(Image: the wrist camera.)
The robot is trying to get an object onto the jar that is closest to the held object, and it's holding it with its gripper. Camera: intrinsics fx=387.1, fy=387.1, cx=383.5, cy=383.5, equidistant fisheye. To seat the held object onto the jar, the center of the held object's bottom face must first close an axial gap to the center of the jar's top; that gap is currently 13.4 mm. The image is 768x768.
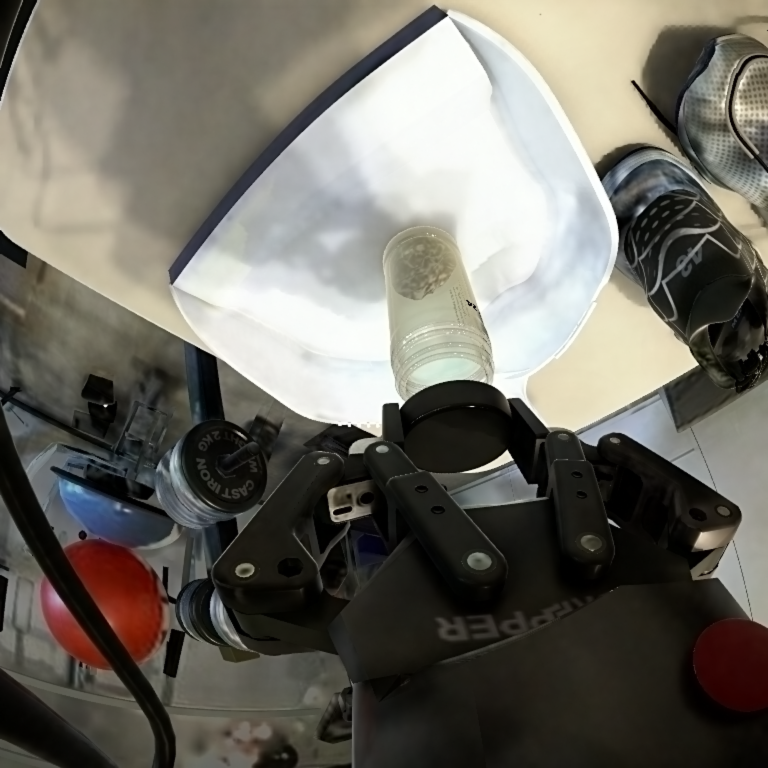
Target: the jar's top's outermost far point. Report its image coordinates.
(451, 413)
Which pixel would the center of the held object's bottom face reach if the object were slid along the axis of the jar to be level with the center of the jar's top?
(448, 394)
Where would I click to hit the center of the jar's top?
(447, 387)
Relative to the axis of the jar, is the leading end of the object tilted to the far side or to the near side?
far side
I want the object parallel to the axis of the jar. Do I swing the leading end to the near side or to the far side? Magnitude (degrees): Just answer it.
near side, 6 degrees
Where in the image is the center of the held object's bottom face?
(453, 419)
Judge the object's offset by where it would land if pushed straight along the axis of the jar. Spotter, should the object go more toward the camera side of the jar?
Yes
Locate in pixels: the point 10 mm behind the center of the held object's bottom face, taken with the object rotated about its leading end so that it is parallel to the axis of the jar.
(456, 439)
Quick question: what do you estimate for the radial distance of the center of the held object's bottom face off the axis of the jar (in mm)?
6.1 mm
